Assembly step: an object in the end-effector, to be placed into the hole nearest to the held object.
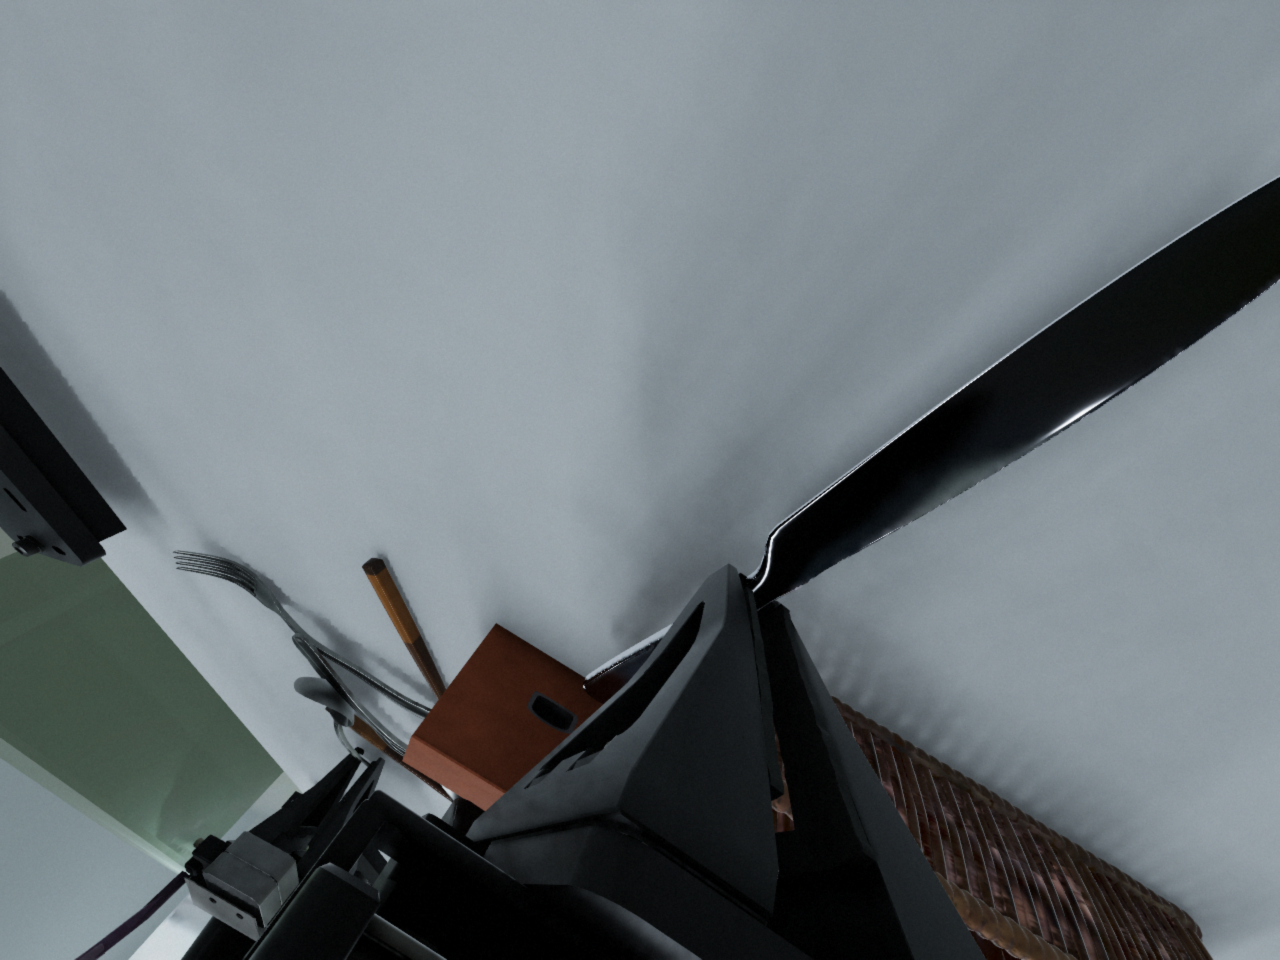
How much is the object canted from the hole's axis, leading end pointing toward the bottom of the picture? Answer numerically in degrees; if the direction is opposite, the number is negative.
-5
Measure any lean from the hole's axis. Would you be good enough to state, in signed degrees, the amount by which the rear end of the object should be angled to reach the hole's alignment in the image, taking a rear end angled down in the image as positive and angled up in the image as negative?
-5°
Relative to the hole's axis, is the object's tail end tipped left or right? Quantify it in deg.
right, 5°
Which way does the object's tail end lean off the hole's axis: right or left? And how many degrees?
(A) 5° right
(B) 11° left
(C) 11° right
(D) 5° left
A
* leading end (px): [593, 695]
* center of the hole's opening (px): [552, 713]
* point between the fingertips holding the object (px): [744, 594]
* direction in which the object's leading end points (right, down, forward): [-0.51, 0.60, 0.62]
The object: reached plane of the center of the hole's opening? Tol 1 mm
no
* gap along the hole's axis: 30 mm
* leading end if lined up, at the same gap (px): [574, 686]
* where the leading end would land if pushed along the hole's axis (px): [569, 721]
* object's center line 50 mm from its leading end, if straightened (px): [645, 639]
